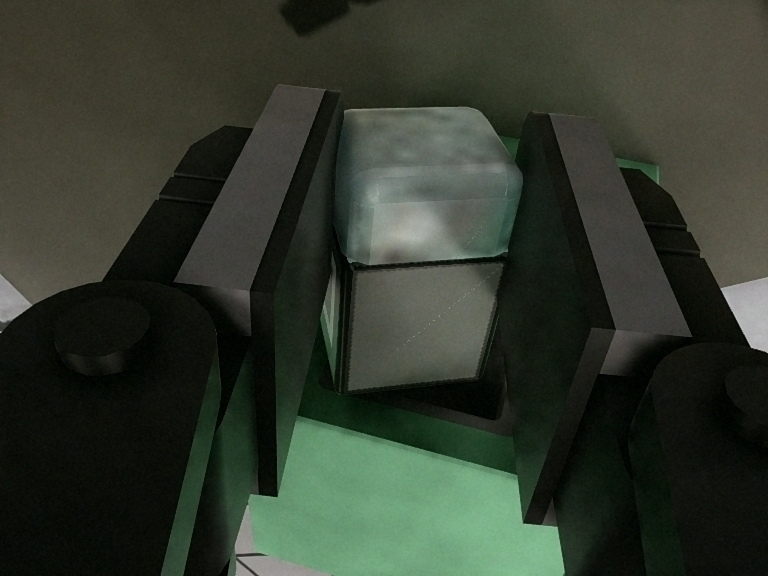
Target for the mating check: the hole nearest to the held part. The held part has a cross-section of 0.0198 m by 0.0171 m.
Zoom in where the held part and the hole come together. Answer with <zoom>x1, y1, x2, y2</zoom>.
<zoom>140, 40, 610, 510</zoom>
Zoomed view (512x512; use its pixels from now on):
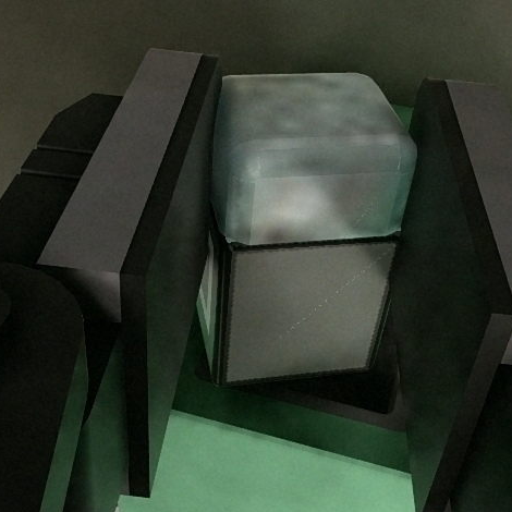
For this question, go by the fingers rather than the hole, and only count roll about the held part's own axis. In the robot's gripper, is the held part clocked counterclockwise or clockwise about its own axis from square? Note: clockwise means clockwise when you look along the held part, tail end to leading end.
counterclockwise
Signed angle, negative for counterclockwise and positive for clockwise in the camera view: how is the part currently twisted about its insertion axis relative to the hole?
-28°
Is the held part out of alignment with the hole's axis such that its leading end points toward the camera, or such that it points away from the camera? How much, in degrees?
toward, 1 deg
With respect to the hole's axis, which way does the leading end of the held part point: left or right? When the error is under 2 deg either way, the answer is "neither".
neither
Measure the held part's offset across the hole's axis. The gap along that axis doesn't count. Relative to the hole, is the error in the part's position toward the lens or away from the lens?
Toward the lens
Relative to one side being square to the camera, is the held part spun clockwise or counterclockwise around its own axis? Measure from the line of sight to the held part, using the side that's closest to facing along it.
counterclockwise
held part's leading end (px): [279, 332]
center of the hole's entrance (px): [319, 336]
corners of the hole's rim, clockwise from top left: [258, 270], [414, 306], [392, 416], [214, 370]
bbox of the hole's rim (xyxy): [214, 270, 414, 416]
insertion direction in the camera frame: [-0.06, 0.74, 0.67]
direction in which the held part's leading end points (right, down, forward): [-0.09, 0.75, 0.66]
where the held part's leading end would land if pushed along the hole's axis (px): [278, 342]
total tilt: 2 deg
